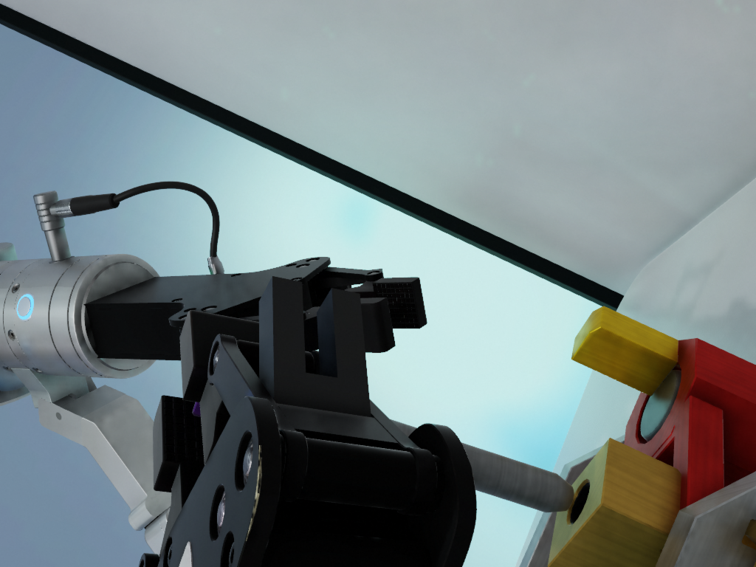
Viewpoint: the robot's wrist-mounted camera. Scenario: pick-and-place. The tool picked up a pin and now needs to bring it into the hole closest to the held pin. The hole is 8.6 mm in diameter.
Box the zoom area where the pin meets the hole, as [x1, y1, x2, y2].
[470, 397, 640, 567]
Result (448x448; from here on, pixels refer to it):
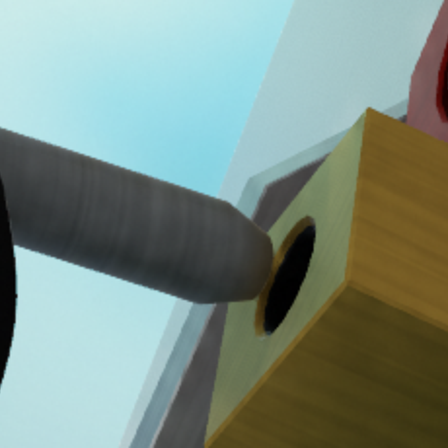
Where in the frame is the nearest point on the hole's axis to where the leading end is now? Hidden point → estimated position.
[248, 260]
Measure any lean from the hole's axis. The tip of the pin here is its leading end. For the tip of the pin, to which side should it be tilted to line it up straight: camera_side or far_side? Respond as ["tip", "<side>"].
["tip", "camera_side"]
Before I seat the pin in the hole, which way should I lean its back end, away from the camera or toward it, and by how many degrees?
Away from the camera, by 9.0 degrees.
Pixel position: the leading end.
[260, 267]
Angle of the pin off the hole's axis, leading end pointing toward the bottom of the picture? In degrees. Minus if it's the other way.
-7.2
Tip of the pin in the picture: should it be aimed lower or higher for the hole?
lower
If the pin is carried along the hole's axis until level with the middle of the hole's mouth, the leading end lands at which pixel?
[298, 286]
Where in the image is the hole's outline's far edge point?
[272, 271]
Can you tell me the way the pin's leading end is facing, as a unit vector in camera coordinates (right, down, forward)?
[0.94, 0.33, 0.13]
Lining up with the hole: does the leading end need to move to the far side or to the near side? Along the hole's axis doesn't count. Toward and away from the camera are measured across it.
far side
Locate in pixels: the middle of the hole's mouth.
[286, 278]
